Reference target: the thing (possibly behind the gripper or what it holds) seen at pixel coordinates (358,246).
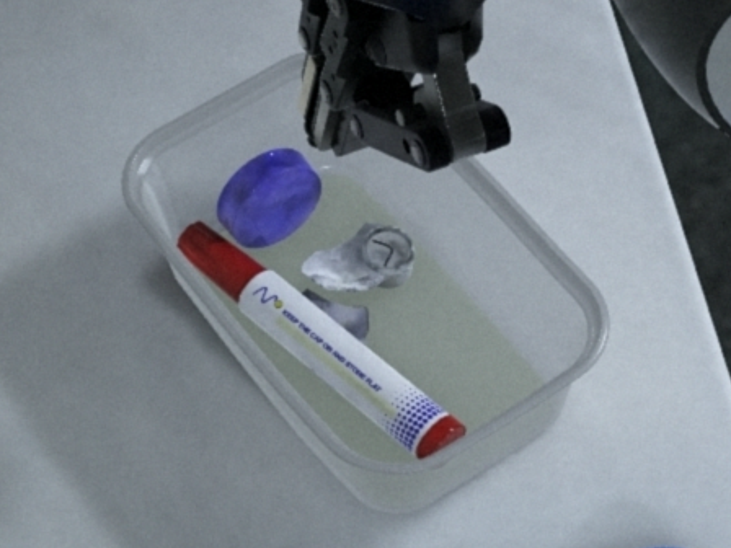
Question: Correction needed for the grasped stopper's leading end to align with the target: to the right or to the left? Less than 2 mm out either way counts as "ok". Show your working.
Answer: Bottom at [316, 141], target at [358, 246]
Gap along the axis ≈ 60.8 mm
Pushed straight in, it lands at [325, 254]
Its miss has a component of 33.6 px to the left
Scale that way ≈ 2.89 px/mm
Offset = 33.6 / 2.89 = 11.6 mm
Answer: right

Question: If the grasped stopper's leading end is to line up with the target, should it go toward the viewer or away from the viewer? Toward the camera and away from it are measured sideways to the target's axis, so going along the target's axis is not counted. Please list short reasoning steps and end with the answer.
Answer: Bottom at [316, 141], target at [358, 246]
Gap along the axis ≈ 60.8 mm
Pushed straight in, it lands at [325, 254]
Its miss has a component of 6.0 px toward the viewer
Scale that way ≈ 2.32 px/mm
Offset = 6.0 / 2.32 = 2.6 mm
Answer: away
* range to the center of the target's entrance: 71.1 cm
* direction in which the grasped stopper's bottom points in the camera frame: [-0.18, 0.42, 0.89]
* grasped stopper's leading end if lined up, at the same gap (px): [351, 132]
